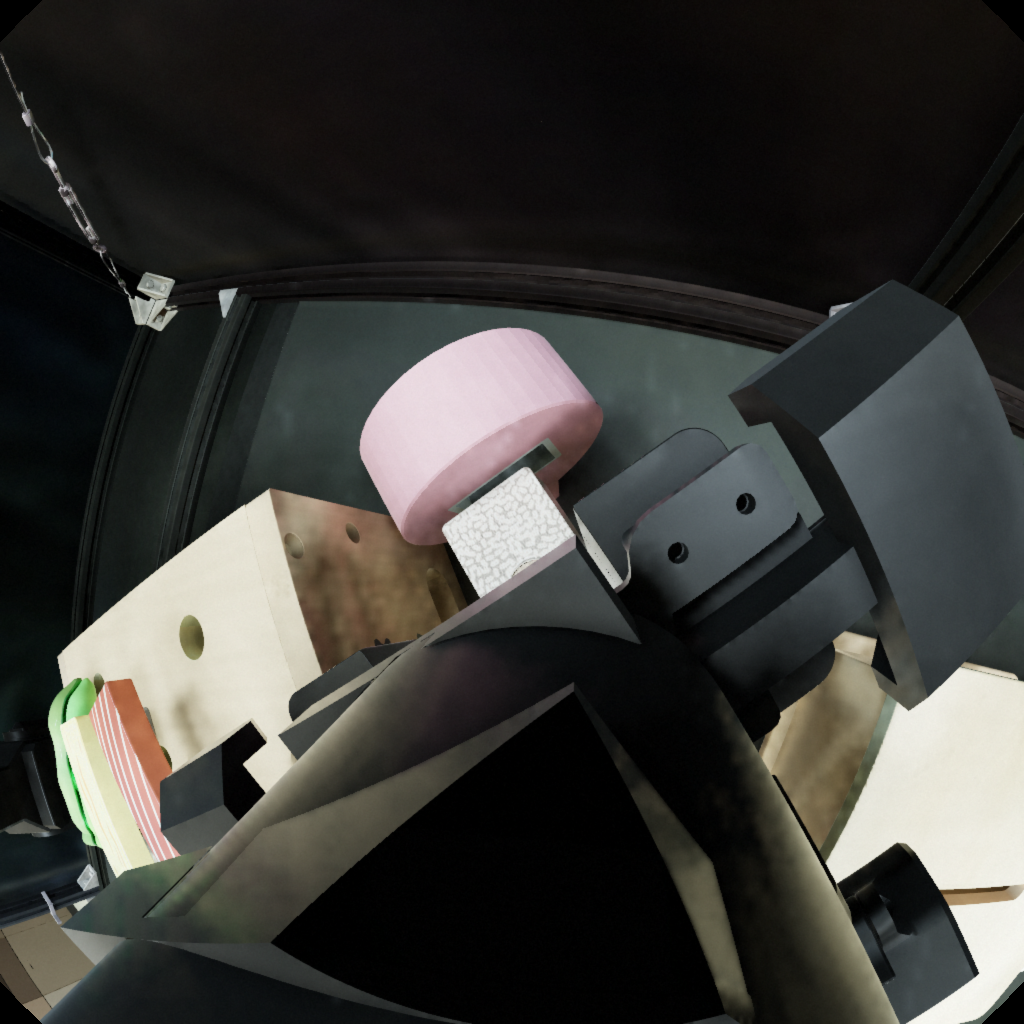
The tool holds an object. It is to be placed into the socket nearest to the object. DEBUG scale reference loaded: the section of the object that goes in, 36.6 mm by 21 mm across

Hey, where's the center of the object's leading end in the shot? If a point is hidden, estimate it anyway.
(493, 502)
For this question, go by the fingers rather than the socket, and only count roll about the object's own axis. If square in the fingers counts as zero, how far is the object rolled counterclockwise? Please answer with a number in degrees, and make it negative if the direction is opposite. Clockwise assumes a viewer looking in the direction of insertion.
-1
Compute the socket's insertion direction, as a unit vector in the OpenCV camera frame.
[-0.52, -0.81, 0.26]
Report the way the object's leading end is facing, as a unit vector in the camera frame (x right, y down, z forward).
[-0.50, -0.79, 0.35]
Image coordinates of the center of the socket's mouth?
(507, 480)
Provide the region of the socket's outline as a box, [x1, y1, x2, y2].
[455, 442, 555, 513]
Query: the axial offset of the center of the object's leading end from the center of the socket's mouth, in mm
5.4
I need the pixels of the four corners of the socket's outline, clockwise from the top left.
(455, 506), (542, 442), (555, 458), (477, 513)
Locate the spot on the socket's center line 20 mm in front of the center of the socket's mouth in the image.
(537, 526)
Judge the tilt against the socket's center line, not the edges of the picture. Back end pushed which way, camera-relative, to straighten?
Away from the camera.
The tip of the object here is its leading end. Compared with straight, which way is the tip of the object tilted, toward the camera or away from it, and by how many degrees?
Away from the camera, 5°
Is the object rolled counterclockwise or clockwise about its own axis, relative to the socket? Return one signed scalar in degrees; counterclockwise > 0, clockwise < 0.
-1
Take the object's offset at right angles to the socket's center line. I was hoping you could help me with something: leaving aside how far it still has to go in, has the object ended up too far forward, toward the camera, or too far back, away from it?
forward
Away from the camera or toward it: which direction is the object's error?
Toward the camera.
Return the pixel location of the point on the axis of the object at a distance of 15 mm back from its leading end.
(514, 537)
